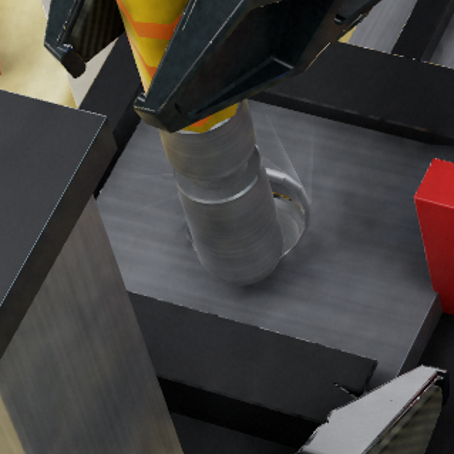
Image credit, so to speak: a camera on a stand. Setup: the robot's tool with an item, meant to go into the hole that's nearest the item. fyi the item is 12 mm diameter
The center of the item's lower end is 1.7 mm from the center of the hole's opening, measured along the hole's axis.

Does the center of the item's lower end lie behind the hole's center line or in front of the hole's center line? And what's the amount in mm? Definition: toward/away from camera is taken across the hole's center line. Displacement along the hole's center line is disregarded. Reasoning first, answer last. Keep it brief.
Lower end at [244, 256], hole at [248, 217]
Gap along the axis ≈ 1.7 mm
Pushed straight in, it lands at [246, 263]
Its miss has a component of 43.5 px toward the viewer
Scale that way ≈ 5.78 px/mm
Offset = 43.5 / 5.78 = 7.5 mm
Final answer: in front, 7.5 mm
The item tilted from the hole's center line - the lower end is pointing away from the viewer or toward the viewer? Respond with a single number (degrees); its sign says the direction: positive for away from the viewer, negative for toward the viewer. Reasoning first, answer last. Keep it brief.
Lower end at [244, 256]
50 mm back along its center line: [174, 19]
If it were straight, that would be at [176, 22]
The difference has a component of 3.8 px away from the viewer
At about 6.09 px/mm, that's 3.8 / 6.09 = 0.6 mm
Its upper end leans asin(0.6 / 50) = 1° that way, so its lower end points toward the viewer
Final answer: -1
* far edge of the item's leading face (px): [235, 226]
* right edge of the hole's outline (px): [306, 201]
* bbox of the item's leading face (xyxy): [204, 224, 283, 289]
